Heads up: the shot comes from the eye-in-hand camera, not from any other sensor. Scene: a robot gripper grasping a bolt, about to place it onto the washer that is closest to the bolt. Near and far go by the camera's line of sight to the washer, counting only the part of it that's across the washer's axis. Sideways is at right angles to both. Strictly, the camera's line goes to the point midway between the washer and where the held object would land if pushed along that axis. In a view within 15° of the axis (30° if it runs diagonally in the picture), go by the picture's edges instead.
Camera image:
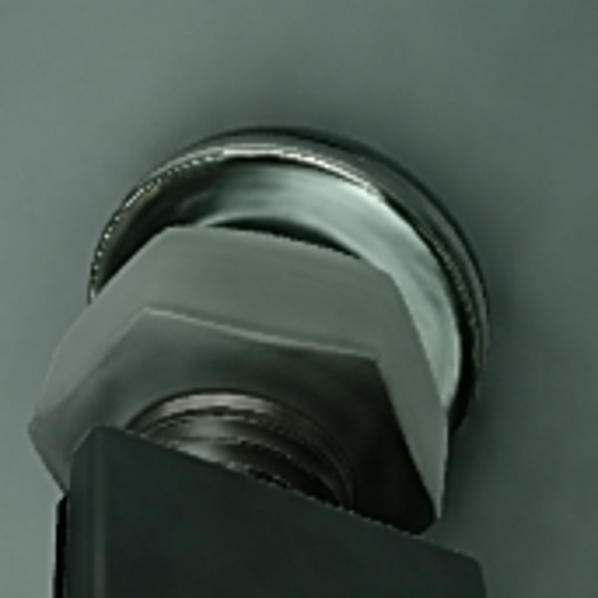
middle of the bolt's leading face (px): [254, 380]
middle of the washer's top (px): [273, 346]
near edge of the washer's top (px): [365, 178]
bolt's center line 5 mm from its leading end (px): [245, 420]
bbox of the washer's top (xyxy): [84, 147, 477, 509]
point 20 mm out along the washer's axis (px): [202, 477]

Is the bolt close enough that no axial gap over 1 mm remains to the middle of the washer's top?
no
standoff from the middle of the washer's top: 8.8 mm
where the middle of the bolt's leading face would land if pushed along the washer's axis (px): [283, 326]

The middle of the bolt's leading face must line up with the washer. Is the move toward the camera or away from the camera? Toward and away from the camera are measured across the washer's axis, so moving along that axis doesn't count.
away

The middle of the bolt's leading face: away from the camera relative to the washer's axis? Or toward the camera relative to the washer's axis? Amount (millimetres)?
2.4 mm toward

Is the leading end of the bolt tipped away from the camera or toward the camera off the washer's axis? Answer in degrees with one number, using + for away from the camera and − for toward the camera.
-4

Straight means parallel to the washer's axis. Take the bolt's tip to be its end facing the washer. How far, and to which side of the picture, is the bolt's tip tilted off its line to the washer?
11° to the left

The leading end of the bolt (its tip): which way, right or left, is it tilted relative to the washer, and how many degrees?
Left, 11°
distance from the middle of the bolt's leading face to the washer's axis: 2.4 mm
